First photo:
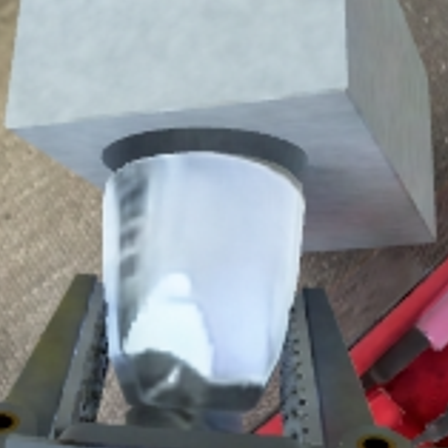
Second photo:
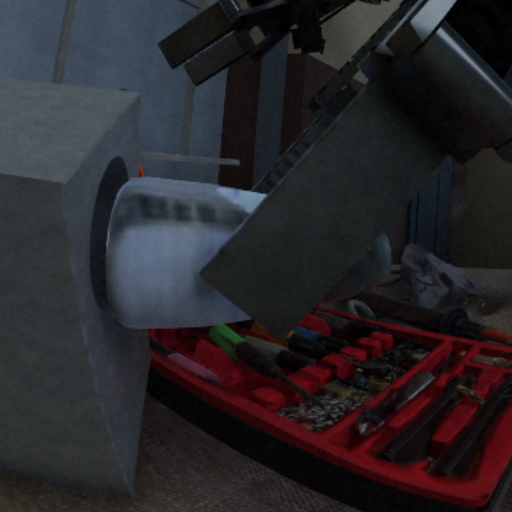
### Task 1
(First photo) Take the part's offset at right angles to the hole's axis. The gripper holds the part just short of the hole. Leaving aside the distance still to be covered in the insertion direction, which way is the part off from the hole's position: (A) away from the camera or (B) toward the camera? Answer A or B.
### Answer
A
